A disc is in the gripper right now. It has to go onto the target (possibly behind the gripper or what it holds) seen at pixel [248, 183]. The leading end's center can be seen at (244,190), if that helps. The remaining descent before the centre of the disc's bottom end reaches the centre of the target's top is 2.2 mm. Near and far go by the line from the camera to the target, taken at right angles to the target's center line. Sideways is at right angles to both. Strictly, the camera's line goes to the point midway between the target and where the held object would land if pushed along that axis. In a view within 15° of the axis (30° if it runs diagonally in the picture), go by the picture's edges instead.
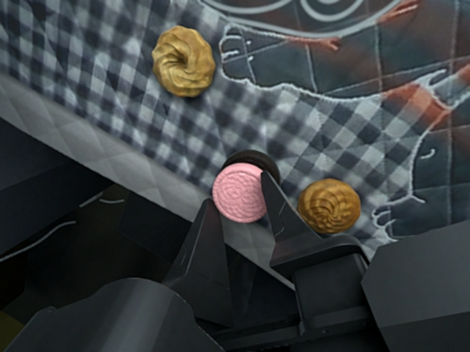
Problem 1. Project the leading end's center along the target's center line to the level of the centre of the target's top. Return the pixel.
(244,189)
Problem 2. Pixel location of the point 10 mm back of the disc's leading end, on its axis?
(240,196)
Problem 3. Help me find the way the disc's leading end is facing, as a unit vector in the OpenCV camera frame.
[0.24, -0.32, 0.92]
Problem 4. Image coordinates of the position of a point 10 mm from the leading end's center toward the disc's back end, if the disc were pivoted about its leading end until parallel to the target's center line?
(240,197)
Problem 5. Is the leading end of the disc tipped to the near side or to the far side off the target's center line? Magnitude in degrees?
Far side, 5 degrees
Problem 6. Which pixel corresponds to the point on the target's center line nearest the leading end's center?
(247,184)
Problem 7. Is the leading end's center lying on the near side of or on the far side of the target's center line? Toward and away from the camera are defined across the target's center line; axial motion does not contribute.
Far side
